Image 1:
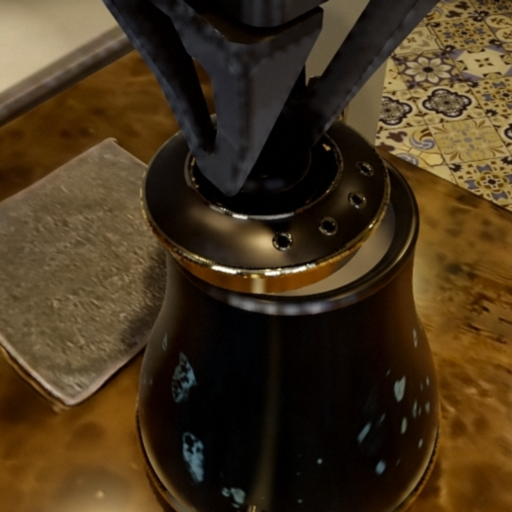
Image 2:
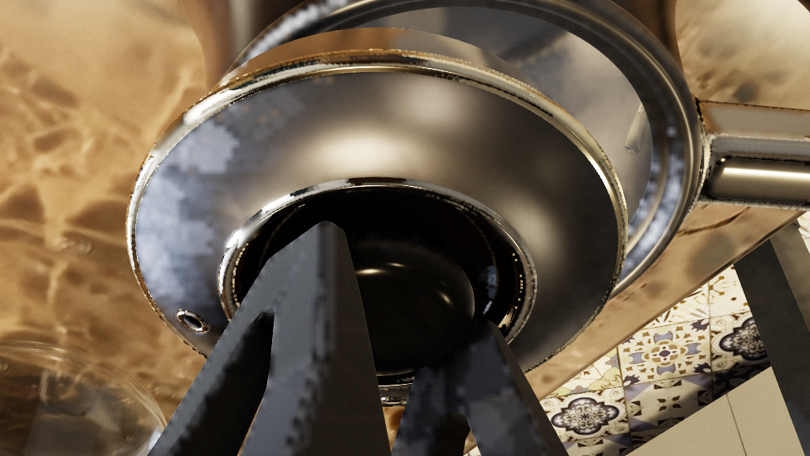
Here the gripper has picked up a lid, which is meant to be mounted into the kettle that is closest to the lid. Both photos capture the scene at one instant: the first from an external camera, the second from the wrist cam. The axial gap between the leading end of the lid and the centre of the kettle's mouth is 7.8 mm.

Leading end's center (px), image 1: [263, 214]
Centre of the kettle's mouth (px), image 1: [288, 206]
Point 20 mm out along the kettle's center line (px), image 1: [289, 161]
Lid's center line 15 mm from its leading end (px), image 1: [263, 180]
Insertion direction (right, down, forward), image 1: [0.07, 0.60, 0.80]
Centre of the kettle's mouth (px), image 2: [449, 200]
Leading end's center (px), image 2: [379, 200]
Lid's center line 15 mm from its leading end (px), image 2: [378, 264]
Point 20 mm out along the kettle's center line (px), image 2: [455, 281]
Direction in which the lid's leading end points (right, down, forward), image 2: [-0.01, -0.70, 0.71]
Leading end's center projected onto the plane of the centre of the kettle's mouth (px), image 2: [379, 170]
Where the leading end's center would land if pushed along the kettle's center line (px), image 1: [264, 230]
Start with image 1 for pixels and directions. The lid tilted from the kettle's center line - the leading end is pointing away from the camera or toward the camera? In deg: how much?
0 deg
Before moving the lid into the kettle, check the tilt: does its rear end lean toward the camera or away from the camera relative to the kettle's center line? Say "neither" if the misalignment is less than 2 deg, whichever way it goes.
neither
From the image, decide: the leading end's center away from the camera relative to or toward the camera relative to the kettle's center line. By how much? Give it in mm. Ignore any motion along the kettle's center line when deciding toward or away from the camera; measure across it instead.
Toward, 12.0 mm
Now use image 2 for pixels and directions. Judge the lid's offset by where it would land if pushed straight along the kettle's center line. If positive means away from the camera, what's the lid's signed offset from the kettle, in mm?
-8.0 mm
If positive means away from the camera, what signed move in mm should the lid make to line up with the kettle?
+8.0 mm
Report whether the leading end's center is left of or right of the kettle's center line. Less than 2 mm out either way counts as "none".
Left
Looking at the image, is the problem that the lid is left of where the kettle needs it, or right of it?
It's left of it.
